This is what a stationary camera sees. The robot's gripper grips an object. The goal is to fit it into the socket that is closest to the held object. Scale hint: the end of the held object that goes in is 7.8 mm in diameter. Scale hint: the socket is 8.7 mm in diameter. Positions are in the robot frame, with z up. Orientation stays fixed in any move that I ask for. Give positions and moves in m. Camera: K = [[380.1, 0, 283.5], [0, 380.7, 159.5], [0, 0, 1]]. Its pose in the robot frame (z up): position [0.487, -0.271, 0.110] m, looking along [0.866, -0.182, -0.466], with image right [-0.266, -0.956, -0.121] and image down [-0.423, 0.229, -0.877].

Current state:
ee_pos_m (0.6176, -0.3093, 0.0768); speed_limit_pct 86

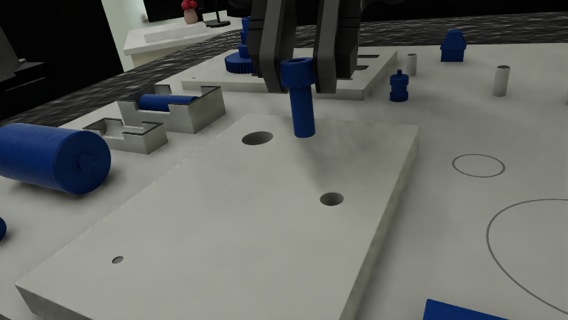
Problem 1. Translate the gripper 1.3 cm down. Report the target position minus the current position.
(0.0000, 0.0000, -0.0130)
